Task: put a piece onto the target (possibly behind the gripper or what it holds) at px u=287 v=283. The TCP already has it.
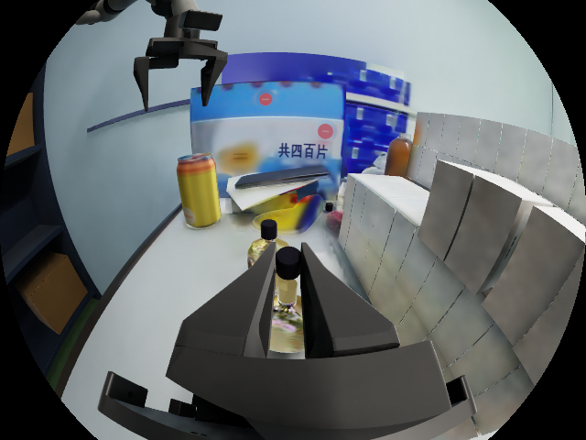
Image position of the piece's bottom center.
[288, 270]
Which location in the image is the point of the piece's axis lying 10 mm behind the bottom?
[288, 259]
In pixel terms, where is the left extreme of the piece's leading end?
[275, 269]
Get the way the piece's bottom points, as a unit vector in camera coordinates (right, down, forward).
[-0.03, 0.77, 0.64]
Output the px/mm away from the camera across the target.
1.2
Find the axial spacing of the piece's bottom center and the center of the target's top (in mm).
5
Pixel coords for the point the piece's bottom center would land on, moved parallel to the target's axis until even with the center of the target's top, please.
[288, 276]
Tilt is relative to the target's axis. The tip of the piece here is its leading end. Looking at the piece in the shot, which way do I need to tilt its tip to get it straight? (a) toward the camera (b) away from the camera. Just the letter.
a
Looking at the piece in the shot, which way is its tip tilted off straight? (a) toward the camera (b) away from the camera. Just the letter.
b
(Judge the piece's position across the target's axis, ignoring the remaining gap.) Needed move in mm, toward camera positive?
6 mm
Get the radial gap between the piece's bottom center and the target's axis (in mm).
6
